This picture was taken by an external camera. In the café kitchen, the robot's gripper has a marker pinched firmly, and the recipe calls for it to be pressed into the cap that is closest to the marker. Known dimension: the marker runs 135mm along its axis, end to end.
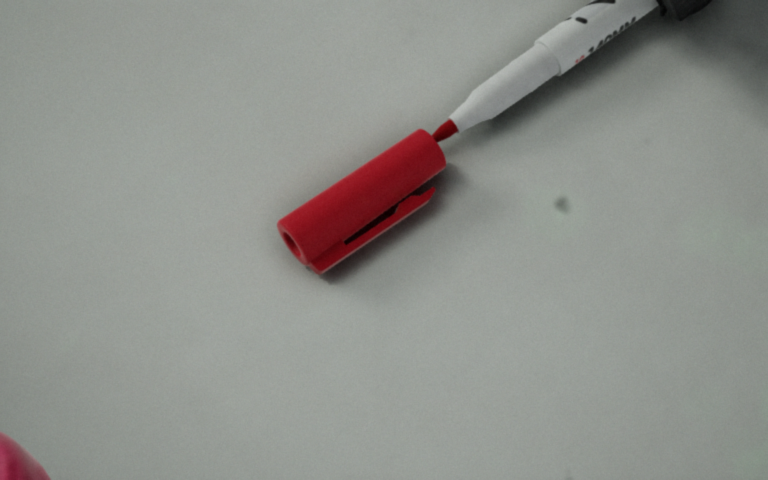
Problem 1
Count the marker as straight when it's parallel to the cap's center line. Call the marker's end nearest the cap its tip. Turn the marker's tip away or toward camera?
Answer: toward
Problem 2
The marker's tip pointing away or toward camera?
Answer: away
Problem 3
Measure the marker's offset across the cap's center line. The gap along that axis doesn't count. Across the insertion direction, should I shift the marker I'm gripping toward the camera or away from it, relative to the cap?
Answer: I should shift it toward the camera.
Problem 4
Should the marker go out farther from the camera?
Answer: No
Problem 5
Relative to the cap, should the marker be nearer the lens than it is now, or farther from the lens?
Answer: Nearer
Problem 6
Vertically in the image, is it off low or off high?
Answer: High
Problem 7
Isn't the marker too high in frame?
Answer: Yes
